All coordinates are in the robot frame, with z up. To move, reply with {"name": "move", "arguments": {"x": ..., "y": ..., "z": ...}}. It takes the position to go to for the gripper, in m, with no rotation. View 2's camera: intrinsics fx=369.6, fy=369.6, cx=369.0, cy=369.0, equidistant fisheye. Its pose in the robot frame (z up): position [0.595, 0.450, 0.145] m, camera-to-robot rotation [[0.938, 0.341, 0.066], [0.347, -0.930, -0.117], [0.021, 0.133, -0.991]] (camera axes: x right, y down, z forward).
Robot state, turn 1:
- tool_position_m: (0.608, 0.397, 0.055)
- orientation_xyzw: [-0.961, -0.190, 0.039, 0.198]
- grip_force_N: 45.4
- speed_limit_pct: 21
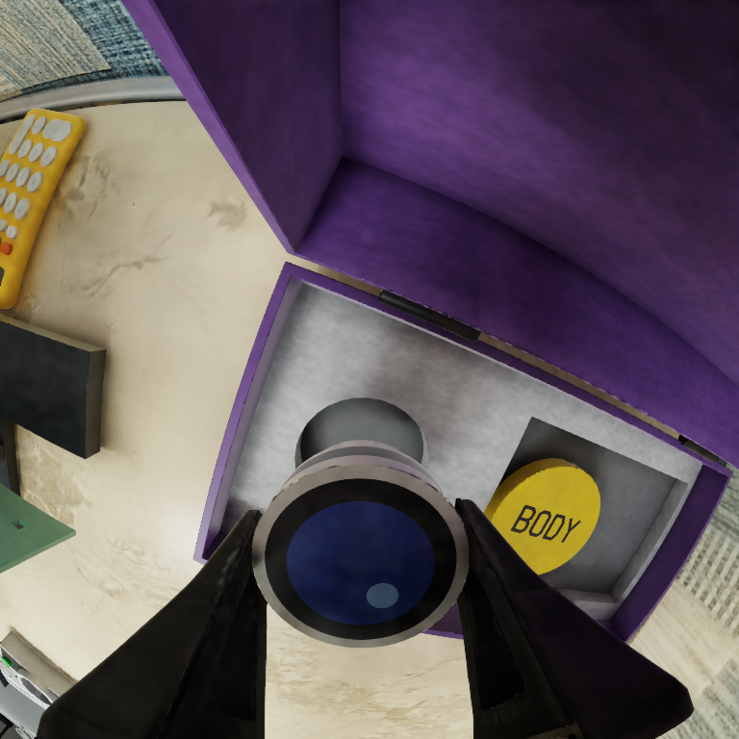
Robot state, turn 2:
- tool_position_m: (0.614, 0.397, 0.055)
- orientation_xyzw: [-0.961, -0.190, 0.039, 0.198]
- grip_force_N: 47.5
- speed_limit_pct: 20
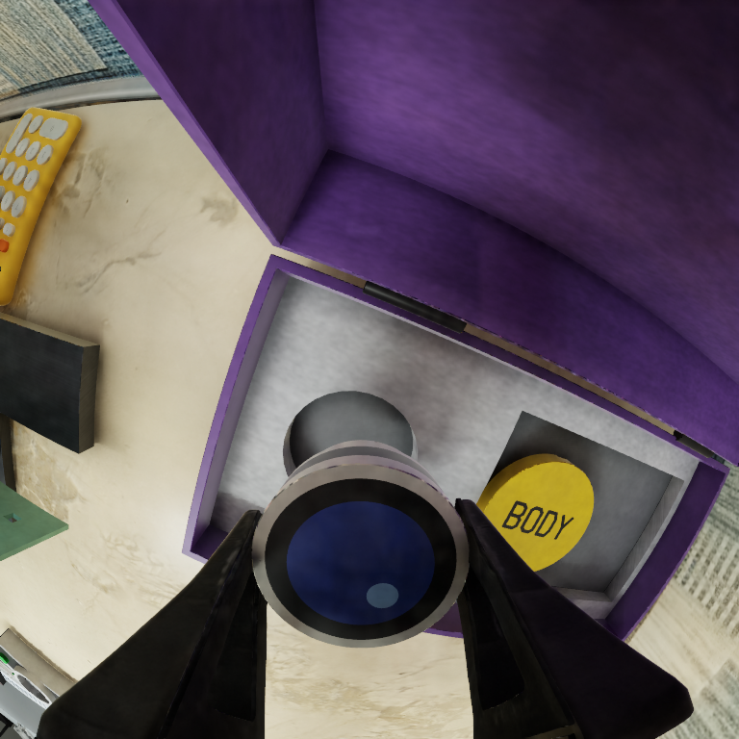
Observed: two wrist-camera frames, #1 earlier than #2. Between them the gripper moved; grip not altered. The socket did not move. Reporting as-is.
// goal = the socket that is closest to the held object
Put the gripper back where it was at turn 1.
{"name": "move", "arguments": {"x": 0.608, "y": 0.397, "z": 0.055}}
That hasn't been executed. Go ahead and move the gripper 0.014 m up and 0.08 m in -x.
{"name": "move", "arguments": {"x": 0.534, "y": 0.397, "z": 0.069}}
